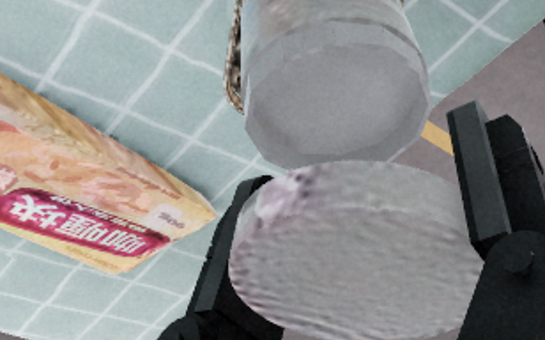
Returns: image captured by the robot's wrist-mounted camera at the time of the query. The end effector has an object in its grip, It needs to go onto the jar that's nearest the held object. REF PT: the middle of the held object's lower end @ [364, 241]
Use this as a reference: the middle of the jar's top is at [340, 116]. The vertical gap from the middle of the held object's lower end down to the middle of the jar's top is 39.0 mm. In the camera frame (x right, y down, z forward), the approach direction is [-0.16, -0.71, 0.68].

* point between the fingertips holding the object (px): [370, 172]
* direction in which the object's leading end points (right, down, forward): [0.04, -0.74, 0.68]
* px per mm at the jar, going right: 3.9
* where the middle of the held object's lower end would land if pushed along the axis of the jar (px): [339, 115]
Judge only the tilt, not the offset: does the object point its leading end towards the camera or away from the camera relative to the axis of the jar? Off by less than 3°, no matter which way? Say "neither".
neither
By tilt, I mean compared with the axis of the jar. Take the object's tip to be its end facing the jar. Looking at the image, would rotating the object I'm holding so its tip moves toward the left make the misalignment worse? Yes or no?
No
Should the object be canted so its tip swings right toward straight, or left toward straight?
Left
